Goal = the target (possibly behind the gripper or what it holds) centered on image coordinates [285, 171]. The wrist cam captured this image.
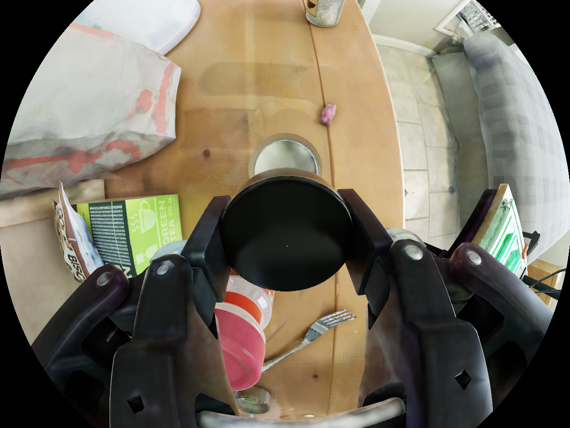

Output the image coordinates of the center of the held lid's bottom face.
(286, 226)
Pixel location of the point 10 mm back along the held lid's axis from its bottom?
(286, 241)
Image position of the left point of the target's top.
(254, 171)
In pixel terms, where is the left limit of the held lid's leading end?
(227, 227)
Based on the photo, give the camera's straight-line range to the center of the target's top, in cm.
11.9 cm
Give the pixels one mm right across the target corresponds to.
1.7
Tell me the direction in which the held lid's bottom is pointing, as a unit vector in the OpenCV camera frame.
[-0.01, -0.43, 0.90]
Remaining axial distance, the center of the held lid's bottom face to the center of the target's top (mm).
Unclear from nearly end-on: probably 41 to 54 mm. A look from the side would settle it.
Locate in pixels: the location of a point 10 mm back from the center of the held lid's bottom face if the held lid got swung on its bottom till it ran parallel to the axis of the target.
(285, 232)
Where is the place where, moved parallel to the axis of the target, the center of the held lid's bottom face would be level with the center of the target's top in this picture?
(287, 212)
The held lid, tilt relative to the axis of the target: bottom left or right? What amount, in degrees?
Left, 1.8°
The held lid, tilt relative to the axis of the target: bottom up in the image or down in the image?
Up
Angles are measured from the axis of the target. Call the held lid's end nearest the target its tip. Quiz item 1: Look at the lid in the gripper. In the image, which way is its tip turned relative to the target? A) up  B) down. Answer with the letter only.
A
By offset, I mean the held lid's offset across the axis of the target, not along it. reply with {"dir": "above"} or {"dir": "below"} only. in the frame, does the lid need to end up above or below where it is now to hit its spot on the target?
{"dir": "above"}
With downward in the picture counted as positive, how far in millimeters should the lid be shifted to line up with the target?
-25.2 mm
